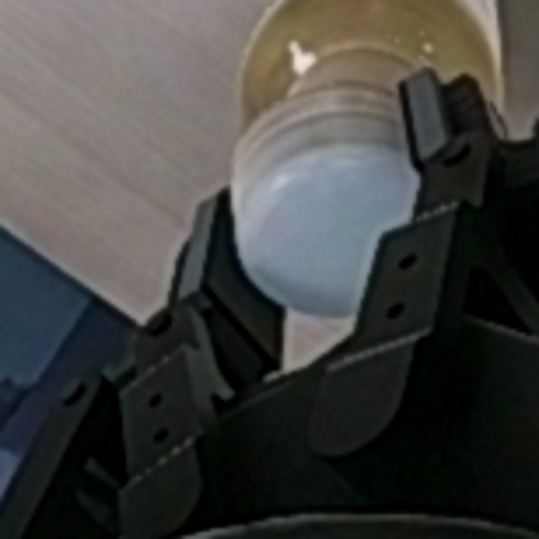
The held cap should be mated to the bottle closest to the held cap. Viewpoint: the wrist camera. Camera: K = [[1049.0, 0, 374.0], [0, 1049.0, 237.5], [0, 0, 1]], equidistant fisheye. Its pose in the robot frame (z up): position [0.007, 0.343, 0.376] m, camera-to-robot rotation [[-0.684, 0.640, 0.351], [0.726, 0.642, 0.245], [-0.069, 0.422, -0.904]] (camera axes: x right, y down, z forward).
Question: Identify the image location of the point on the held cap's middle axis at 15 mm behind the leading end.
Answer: [344, 223]

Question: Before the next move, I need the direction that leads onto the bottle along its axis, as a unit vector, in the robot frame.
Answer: [0.00, 0.00, -1.00]

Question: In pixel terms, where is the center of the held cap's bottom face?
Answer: [336, 174]

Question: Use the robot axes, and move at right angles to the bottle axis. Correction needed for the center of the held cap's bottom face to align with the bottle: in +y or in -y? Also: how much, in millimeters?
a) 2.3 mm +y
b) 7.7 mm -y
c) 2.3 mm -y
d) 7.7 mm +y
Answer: a

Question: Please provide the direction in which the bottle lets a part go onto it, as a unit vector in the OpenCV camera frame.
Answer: [0.07, -0.42, 0.90]

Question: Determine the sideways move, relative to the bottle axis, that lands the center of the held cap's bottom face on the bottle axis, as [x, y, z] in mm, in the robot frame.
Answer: [-1.3, 2.3, 0.0]

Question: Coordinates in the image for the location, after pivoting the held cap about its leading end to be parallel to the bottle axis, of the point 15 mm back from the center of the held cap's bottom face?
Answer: [328, 205]

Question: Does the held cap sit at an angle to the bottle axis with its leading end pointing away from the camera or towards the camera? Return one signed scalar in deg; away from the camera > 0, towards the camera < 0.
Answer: -12

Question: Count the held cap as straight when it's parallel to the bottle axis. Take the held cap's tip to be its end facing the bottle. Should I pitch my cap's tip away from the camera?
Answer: Yes.

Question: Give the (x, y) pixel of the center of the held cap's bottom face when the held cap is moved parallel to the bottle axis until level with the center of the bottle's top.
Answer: [340, 162]

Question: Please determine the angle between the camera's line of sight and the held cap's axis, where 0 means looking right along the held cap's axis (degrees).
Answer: 37

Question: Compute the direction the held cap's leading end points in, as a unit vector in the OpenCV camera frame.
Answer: [-0.13, -0.64, 0.76]

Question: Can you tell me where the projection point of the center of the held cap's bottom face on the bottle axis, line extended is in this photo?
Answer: [349, 178]

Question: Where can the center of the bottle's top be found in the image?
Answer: [352, 165]

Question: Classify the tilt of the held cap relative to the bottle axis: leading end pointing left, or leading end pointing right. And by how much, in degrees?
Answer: 14 degrees left

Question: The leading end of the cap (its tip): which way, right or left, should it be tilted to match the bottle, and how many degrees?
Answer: Right, 14°

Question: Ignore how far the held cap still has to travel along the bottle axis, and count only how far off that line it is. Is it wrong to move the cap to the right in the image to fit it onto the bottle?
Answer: No

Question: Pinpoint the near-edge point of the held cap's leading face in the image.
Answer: [365, 85]
